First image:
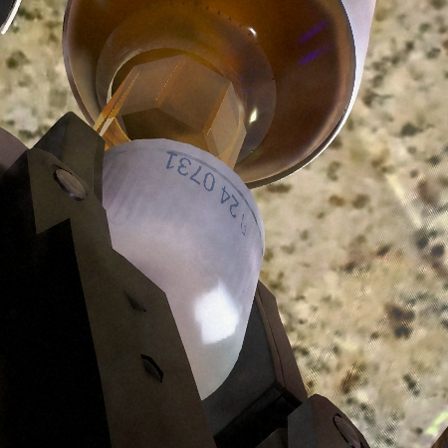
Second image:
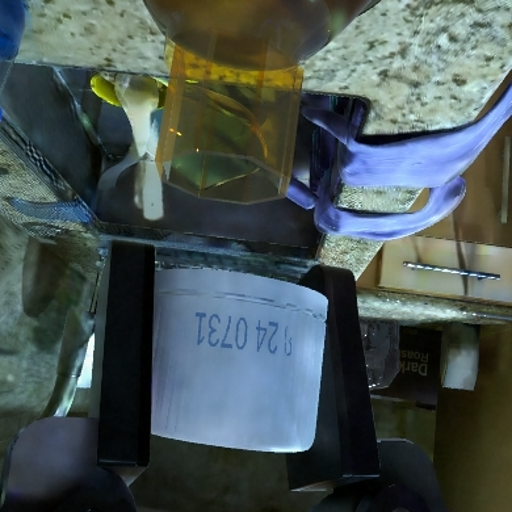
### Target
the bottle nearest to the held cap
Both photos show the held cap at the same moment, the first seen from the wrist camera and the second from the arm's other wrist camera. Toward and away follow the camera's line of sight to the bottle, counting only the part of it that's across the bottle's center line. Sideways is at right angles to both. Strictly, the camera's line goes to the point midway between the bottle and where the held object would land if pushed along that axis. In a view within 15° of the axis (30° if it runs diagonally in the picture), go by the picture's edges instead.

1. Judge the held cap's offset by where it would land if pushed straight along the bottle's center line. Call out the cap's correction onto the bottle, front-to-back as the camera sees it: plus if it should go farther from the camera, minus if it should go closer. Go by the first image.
+2.6 mm
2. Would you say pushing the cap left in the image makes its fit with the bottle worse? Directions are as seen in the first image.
No
